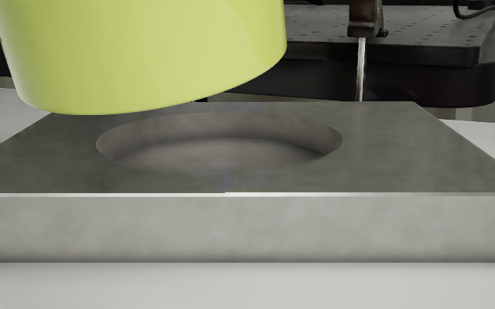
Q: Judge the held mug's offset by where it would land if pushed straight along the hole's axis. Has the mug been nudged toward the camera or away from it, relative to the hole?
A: Toward it

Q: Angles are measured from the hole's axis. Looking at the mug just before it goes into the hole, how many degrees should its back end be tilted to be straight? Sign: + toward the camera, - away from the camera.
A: -11°

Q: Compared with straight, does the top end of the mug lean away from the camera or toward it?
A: toward

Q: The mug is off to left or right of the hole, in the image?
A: Left

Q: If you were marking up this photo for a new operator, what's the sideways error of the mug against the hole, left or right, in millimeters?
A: Left, 21 mm

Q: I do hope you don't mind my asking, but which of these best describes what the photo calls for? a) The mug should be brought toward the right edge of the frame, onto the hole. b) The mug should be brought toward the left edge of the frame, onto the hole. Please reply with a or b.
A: a

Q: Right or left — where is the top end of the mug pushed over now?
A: It is pushed over to the left.
